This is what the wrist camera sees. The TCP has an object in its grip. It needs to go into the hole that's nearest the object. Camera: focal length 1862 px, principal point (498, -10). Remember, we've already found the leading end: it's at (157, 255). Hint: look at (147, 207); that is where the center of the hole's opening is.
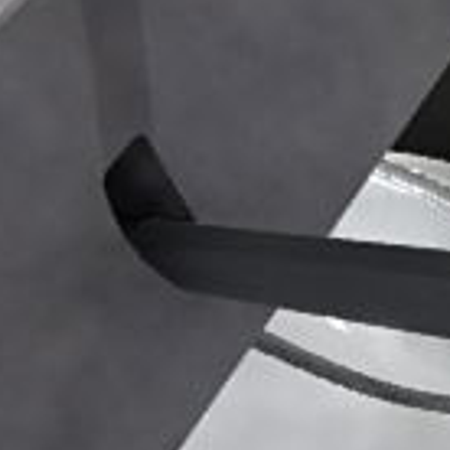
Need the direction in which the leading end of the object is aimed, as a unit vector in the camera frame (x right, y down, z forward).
[-0.74, 0.00, 0.68]
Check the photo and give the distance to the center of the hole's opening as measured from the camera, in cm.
19.3 cm
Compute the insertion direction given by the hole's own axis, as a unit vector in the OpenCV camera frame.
[-0.83, -0.04, 0.55]
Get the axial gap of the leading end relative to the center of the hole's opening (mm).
2
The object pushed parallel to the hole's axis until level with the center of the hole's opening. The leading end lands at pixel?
(140, 252)
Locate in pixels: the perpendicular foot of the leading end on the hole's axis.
(164, 209)
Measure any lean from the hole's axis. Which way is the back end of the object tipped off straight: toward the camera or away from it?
The back end is tipped toward the camera.
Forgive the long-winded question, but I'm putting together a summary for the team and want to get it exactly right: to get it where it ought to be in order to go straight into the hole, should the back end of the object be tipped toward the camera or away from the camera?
Away
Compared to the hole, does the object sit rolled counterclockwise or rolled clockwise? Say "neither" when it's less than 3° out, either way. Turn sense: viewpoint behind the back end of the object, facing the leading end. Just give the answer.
Counterclockwise
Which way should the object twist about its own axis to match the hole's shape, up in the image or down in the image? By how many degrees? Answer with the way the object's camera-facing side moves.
9° up
